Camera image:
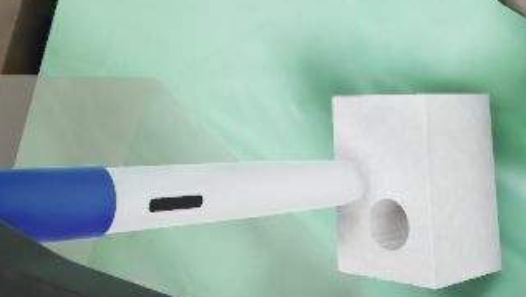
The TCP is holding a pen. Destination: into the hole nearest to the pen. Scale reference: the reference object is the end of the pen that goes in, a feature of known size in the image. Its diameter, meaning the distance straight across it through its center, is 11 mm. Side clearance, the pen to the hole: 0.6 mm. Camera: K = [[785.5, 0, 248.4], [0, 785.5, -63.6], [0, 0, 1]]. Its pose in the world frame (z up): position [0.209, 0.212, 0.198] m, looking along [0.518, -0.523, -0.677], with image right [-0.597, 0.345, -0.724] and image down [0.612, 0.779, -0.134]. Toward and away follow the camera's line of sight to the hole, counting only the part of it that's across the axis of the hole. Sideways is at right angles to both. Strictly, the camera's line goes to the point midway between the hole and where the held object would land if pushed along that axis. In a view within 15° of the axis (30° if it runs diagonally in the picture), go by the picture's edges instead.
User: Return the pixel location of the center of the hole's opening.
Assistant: (388, 224)

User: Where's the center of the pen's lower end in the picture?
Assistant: (354, 181)

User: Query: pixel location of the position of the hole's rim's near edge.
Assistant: (408, 221)

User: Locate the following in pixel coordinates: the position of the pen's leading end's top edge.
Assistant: (351, 162)

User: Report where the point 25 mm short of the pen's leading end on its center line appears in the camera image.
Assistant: (290, 186)

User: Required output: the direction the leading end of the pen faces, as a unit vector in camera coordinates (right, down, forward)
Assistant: [0.70, 0.17, 0.70]

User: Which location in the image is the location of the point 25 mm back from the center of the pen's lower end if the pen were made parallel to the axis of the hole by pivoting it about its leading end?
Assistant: (287, 189)

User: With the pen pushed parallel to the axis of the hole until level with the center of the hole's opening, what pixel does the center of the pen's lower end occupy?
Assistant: (357, 180)

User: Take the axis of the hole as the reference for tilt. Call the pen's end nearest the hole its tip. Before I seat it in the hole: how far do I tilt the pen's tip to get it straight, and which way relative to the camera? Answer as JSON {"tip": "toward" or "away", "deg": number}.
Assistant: {"tip": "toward", "deg": 2}

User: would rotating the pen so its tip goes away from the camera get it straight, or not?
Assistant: no

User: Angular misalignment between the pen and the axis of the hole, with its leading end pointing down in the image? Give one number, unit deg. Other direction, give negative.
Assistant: 1

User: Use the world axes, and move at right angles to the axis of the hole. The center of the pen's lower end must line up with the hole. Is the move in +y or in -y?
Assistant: +y

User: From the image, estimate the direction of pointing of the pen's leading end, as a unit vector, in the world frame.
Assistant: [0.05, 0.01, -1.00]

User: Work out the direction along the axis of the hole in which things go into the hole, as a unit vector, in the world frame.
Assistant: [0.00, 0.00, -1.00]

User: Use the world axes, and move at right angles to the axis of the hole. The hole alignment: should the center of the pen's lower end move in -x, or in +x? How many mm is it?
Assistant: 3 mm -x

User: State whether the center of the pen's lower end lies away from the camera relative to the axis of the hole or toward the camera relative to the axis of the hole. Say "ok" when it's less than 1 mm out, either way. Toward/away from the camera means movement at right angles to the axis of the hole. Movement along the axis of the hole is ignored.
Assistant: away

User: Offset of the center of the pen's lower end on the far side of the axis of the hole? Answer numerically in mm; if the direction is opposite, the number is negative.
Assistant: 7
